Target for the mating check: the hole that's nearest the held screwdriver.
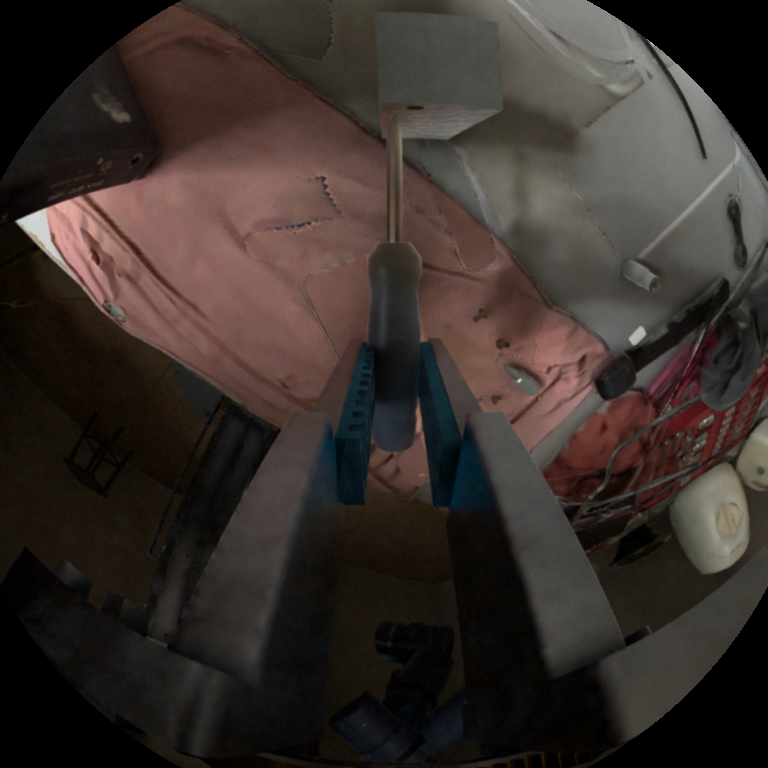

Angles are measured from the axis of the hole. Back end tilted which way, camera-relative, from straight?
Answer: Toward the camera.
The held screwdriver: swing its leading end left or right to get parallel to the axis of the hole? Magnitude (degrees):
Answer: Left, 1°
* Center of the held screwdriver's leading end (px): (393, 114)
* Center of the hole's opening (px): (415, 107)
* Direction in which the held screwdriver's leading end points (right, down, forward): [-0.01, -0.88, -0.47]
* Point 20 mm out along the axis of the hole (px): (417, 177)
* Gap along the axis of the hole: 1.8 mm
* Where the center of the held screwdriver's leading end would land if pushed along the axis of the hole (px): (393, 108)
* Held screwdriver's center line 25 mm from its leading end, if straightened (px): (396, 201)
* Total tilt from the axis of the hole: 11°
